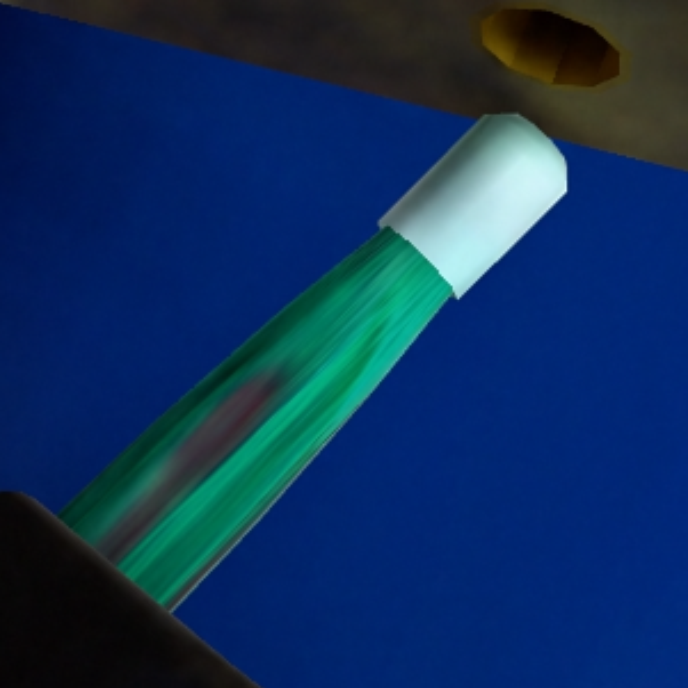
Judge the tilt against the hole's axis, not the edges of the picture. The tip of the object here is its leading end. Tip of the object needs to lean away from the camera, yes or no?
Yes
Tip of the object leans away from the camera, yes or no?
No
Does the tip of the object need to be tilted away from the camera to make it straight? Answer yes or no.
yes
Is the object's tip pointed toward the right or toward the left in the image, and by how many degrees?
Toward the right, 24°
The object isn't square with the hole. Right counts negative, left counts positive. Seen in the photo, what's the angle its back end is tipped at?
24°
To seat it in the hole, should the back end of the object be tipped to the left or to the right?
right
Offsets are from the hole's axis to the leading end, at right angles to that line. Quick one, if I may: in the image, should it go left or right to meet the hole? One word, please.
left
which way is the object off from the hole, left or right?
right
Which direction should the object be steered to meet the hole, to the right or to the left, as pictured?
It should be steered to the left.
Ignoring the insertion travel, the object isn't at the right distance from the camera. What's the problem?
It's too far from the camera.
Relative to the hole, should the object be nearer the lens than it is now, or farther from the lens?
Nearer
